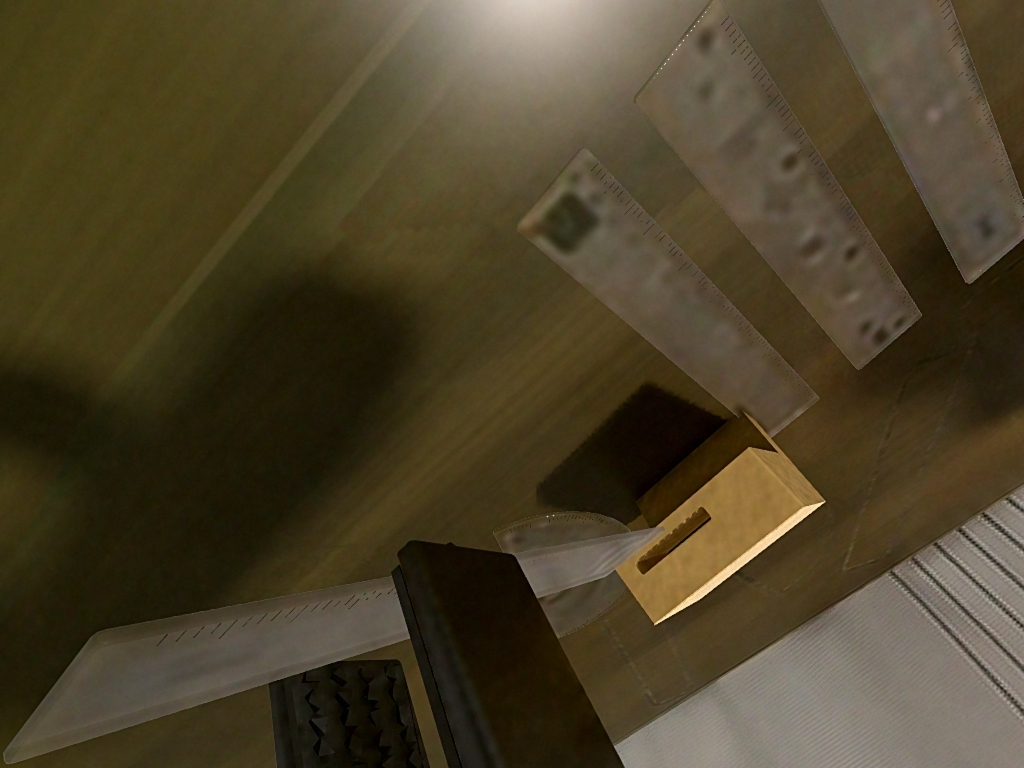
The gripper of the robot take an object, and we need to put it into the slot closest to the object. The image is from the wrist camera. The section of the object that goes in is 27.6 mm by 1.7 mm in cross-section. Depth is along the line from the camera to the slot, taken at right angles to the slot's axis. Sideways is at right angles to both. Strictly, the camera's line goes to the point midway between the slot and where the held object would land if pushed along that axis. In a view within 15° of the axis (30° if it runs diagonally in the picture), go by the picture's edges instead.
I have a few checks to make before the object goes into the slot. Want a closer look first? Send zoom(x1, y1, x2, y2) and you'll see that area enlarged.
zoom(470, 390, 780, 700)
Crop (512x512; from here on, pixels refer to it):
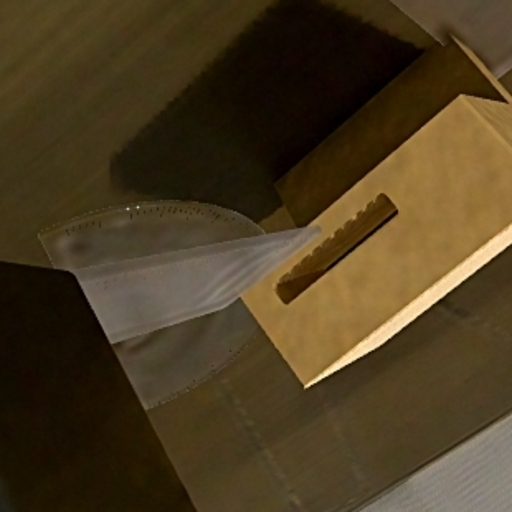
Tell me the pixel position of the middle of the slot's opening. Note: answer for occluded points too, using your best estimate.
(333, 250)
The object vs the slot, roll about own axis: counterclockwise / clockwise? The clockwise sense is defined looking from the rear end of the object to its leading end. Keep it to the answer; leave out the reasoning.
Clockwise
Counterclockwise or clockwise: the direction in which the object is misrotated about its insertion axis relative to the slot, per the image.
clockwise
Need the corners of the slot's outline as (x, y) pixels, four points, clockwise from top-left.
(270, 286), (383, 191), (400, 211), (285, 306)
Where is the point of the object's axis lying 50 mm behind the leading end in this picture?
(144, 300)
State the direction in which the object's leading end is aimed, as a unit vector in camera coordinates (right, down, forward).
[0.57, 0.13, 0.81]
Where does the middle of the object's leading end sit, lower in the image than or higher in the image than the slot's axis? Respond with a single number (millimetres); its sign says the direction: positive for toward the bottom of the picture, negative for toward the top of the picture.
0
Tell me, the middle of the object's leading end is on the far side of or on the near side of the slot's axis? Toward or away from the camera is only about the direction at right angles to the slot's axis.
Far side
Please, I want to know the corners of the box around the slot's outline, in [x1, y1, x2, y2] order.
[270, 191, 400, 306]
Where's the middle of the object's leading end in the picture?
(271, 267)
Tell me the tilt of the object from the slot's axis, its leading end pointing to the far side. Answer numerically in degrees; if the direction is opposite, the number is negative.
-0.9
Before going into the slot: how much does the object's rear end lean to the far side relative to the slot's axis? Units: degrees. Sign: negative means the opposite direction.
0.9
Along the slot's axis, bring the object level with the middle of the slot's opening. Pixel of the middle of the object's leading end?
(281, 264)
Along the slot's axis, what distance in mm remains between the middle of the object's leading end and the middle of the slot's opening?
5 mm
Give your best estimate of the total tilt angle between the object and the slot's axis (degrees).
1.0°
